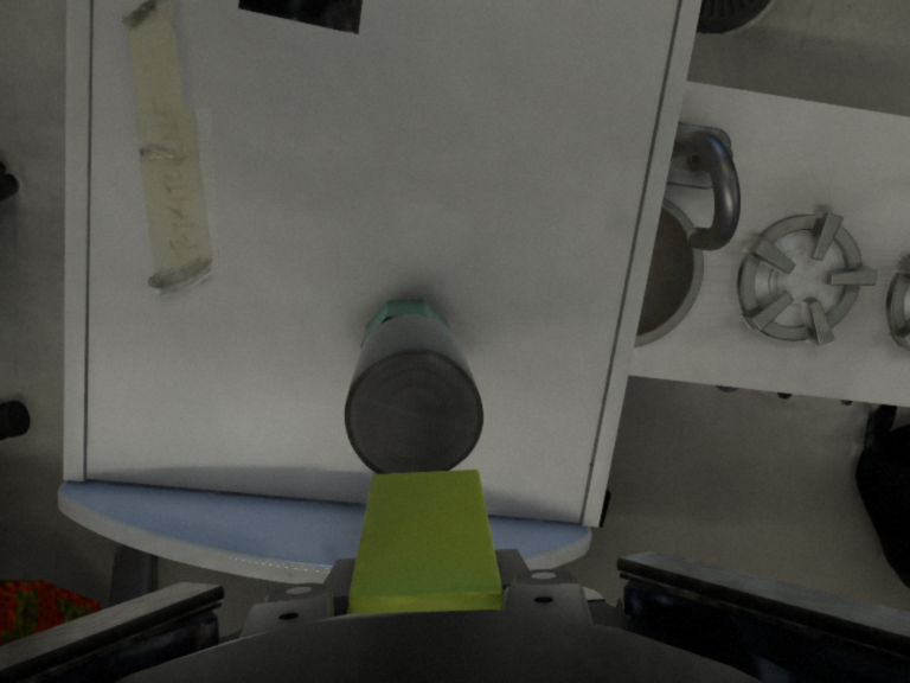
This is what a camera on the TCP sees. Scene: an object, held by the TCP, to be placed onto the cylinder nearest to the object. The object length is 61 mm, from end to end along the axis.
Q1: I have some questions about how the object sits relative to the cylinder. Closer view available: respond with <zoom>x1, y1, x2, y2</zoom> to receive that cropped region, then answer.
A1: <zoom>120, 253, 550, 683</zoom>
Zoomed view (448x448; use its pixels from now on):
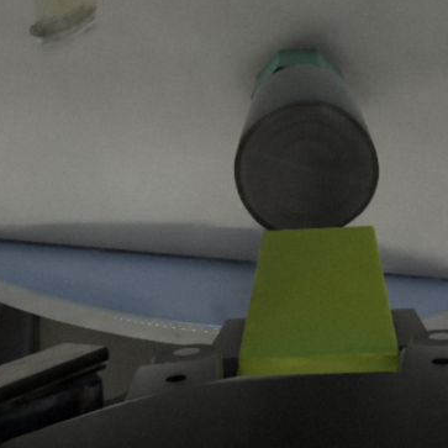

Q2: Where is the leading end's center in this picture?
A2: [321, 279]

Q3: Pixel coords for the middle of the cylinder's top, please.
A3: [306, 171]

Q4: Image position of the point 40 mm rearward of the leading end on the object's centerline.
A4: [321, 365]

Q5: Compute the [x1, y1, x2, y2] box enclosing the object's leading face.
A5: [263, 224, 377, 332]

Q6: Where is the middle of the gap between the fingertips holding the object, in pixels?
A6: [322, 359]

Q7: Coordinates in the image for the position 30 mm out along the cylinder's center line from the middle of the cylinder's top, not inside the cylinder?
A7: [308, 210]

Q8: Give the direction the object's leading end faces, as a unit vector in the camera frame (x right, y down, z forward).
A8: [-0.04, -0.20, 0.98]

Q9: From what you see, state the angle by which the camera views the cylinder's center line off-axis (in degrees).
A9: 20°

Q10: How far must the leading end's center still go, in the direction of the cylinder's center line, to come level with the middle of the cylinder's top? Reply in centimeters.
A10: 2.9 cm

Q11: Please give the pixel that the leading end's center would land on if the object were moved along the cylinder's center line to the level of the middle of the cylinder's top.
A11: [317, 233]

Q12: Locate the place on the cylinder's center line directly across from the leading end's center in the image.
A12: [308, 208]

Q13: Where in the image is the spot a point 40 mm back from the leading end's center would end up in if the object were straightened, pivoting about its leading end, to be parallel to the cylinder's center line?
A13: [328, 370]

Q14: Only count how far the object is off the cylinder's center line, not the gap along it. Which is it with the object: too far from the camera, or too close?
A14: Too far from the camera, 21 mm.

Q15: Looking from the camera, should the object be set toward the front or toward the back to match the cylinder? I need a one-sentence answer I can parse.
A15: It should be set toward the front.

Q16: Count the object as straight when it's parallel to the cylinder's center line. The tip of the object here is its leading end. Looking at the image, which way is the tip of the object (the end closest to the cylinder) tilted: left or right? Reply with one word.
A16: right

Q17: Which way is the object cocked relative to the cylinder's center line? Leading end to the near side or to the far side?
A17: Far side

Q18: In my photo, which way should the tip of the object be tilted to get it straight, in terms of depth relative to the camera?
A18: Toward the camera
